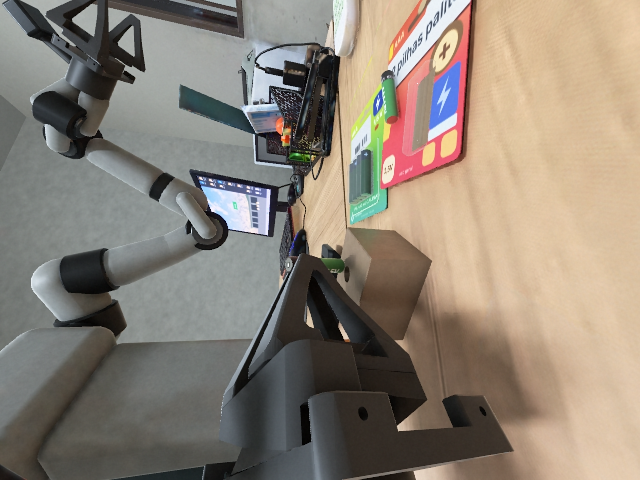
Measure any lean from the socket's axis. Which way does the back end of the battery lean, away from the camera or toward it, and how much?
Toward the camera, 26 degrees.
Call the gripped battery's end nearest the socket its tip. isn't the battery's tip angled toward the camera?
no
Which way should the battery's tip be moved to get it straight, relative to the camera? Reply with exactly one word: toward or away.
toward
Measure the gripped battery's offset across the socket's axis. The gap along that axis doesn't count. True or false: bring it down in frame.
True
